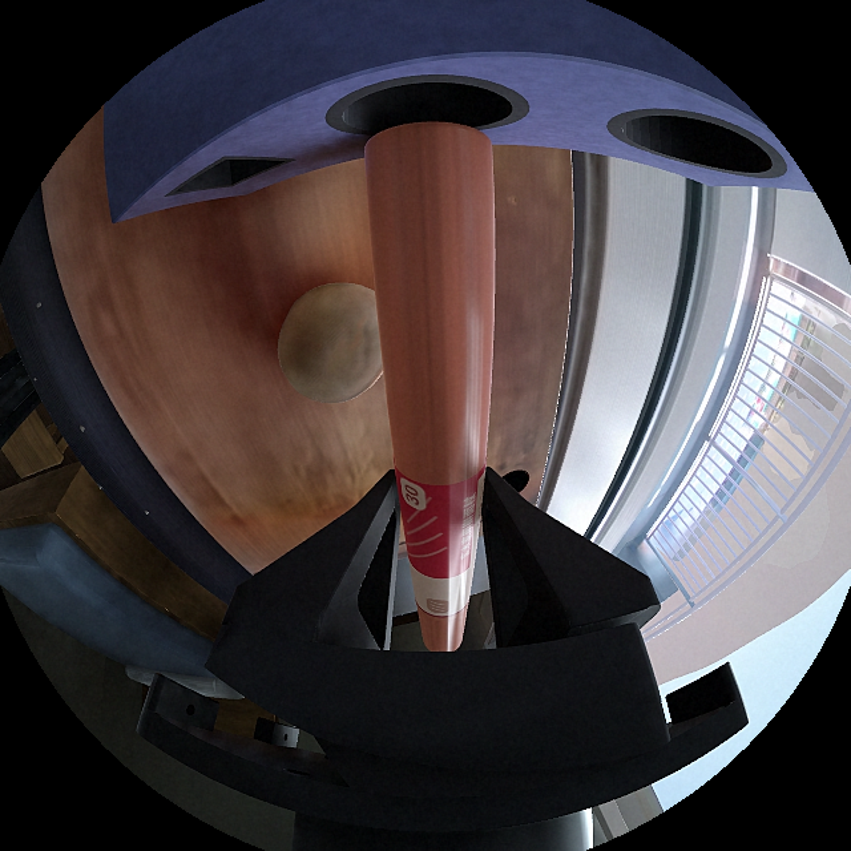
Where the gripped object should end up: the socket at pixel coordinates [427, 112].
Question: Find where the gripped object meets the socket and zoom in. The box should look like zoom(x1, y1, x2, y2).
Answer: zoom(90, 0, 600, 510)
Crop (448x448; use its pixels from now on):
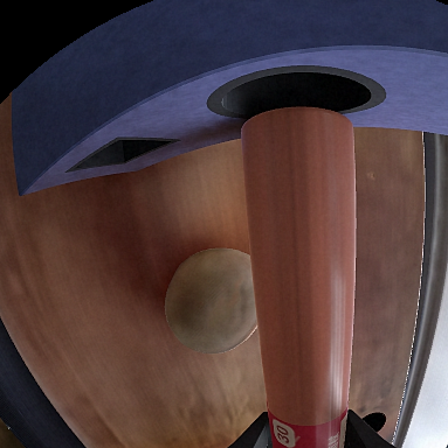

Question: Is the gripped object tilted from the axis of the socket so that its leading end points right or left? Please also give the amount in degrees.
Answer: Right, 1°

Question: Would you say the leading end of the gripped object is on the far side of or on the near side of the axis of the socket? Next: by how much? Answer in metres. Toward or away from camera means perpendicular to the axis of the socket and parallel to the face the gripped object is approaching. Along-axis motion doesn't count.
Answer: Far side, 0.0191 m

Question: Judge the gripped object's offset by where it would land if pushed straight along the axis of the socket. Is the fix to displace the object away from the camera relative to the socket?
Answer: No

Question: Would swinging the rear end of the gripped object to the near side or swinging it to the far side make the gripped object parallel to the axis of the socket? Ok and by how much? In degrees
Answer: Far side, 5°

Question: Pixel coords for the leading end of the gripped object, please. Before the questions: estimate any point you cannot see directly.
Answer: (296, 123)

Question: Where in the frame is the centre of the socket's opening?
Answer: (296, 98)

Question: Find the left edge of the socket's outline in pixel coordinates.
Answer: (223, 107)

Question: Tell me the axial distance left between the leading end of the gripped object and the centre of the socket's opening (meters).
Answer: 0.0017 m

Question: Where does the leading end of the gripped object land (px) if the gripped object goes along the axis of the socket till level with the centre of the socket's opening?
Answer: (296, 118)

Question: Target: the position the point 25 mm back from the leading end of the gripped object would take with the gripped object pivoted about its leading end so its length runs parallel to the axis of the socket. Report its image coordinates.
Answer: (302, 202)
